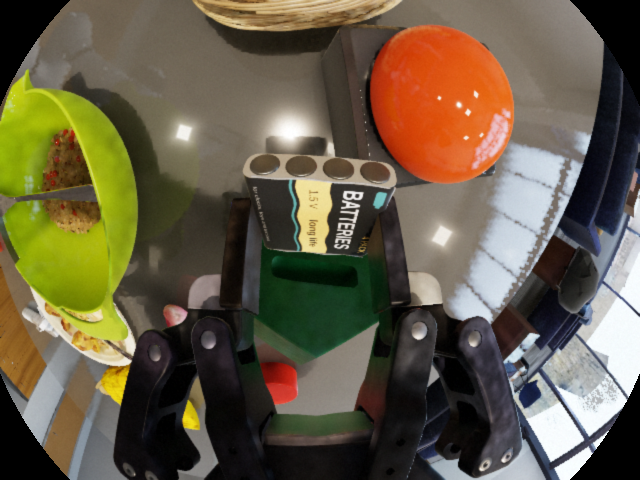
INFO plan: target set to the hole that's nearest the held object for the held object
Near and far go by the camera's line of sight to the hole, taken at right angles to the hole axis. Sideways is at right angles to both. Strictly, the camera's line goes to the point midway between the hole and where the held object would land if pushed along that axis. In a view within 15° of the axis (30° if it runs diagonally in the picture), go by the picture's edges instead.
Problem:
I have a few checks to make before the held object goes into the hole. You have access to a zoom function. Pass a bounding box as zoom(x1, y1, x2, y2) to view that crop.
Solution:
zoom(210, 140, 420, 350)
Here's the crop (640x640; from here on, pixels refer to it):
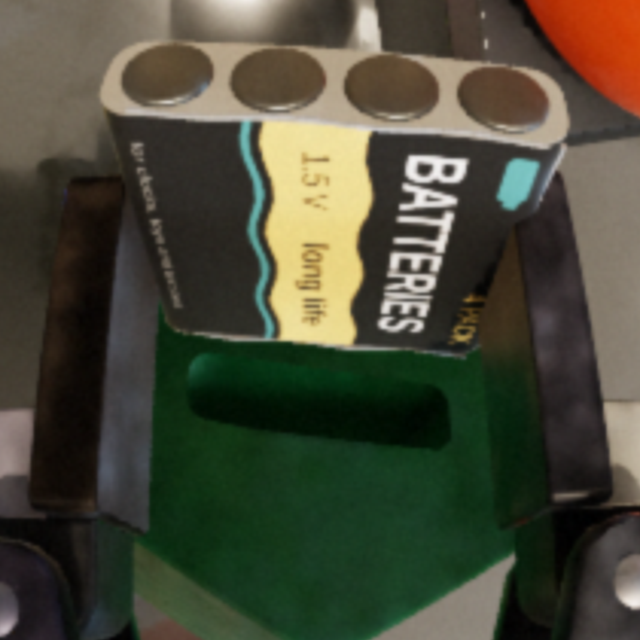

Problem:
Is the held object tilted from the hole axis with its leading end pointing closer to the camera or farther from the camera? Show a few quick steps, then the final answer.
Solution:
Leading end at (323, 314)
30 mm back along its center line: (330, 171)
If it were straight, that would be at (396, 163)
The difference has a component of 30.2 px closer to the camera
At about 5.97 px/mm, that's 30.2 / 5.97 = 5.1 mm
Its tail end leans asin(5.1 / 30) = 10° that way, so its leading end points farther from the camera
=> farther

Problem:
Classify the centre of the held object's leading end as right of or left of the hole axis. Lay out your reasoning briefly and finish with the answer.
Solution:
Leading end at (323, 314), hole at (324, 402)
Gap along the axis ≈ 25.5 mm
Pushed straight in, it lands at (284, 397)
Its miss has a component of 38.0 px left
Scale that way ≈ 5.88 px/mm
Offset = 38.0 / 5.88 = 6.5 mm
=> left

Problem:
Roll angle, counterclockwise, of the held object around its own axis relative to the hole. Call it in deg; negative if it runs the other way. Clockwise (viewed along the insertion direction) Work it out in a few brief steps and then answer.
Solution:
Across its leading end, its midline runs from (167, 301) to (481, 326)
Matched to the hole, that would run from (166, 310) to (480, 317)
So it's rolled about 4° clockwise
=> -4

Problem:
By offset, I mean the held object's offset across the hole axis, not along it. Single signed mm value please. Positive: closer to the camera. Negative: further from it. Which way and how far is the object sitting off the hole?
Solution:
2.9

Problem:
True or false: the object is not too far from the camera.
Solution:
True

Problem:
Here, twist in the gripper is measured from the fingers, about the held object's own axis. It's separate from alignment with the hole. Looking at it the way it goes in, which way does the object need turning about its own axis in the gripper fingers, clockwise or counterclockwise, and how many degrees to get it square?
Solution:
5° counterclockwise

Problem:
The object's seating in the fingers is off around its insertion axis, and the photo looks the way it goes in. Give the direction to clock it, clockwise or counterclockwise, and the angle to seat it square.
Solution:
counterclockwise, 5°

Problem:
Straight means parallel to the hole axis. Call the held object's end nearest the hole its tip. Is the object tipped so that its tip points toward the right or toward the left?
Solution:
Its tip points toward the right.

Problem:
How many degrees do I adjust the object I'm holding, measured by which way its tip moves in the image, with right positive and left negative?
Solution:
-11°

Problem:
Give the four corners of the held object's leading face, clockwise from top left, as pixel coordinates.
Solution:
(175, 269), (480, 293), (482, 361), (160, 336)

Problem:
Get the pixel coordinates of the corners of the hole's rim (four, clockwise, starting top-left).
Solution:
(191, 349), (447, 386), (453, 451), (183, 419)

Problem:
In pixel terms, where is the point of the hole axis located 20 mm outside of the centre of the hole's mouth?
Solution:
(359, 341)

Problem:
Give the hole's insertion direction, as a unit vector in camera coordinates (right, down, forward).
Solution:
[-0.28, 0.56, 0.78]

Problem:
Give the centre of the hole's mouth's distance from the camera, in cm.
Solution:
12.5 cm
